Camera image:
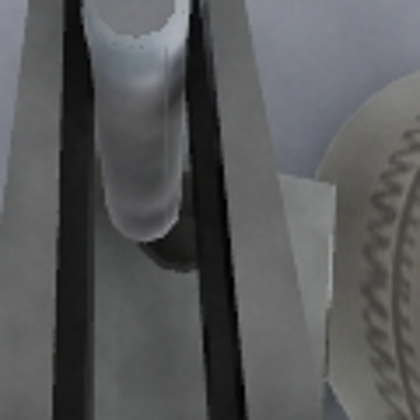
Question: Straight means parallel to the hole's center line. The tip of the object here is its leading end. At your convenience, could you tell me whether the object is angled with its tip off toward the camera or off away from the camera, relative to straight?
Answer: Away

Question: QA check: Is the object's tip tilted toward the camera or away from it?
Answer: The tip is tilted 5° away from the camera.

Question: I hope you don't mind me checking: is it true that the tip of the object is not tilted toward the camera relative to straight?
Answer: Yes

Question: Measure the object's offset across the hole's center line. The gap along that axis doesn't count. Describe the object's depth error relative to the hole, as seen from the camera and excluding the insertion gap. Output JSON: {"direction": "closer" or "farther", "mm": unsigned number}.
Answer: {"direction": "closer", "mm": 2.3}

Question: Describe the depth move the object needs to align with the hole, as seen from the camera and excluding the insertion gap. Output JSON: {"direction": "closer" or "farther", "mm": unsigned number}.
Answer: {"direction": "farther", "mm": 2.3}

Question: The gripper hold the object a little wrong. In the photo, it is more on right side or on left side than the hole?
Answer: Left side
